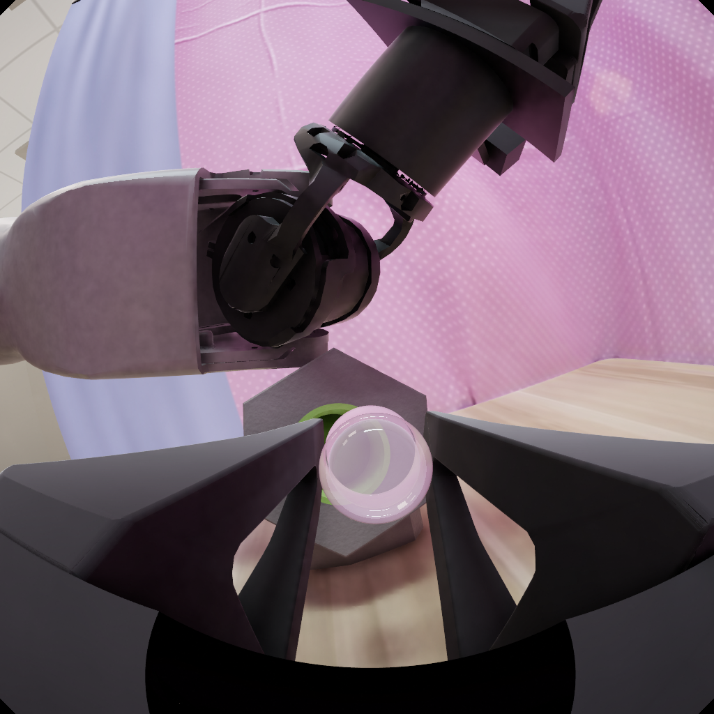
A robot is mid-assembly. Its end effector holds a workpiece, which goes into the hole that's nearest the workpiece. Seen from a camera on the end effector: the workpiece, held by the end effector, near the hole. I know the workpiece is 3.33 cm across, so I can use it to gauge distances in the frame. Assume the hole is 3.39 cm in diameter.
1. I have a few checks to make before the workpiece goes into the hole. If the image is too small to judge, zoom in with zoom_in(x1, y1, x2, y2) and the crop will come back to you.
zoom_in(250, 310, 540, 600)
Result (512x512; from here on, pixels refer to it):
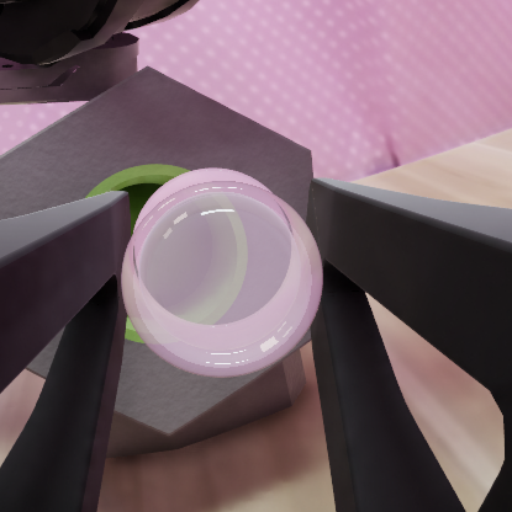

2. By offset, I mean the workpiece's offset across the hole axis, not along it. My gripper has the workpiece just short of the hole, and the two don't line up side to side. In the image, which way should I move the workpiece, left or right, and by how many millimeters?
Left, 11.2 mm

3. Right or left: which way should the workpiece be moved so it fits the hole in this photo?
left

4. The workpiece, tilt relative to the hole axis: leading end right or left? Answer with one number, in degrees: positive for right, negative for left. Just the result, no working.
8

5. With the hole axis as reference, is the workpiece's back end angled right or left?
left

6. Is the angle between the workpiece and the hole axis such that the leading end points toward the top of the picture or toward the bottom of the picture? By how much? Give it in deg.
up, 1 degree

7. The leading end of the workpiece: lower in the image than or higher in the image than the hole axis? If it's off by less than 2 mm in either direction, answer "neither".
neither

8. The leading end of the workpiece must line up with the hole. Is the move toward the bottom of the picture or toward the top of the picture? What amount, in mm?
down, 1.5 mm

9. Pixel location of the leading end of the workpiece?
(213, 248)

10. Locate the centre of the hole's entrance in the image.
(157, 254)

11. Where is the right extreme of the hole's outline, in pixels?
(237, 254)

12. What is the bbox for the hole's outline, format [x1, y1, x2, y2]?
[76, 174, 237, 333]

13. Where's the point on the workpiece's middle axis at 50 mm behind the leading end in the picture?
(219, 278)

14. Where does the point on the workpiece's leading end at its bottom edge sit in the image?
(213, 327)

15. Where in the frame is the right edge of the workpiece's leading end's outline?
(294, 247)

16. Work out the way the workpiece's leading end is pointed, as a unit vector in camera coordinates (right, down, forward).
[0.02, 0.20, 0.98]

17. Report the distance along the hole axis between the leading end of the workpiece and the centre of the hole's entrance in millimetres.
Can't tell exactly when looking along the axis: probably 0 to 13 mm. A look from the side would settle it.

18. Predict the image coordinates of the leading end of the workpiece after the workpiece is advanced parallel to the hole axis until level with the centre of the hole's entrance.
(210, 247)
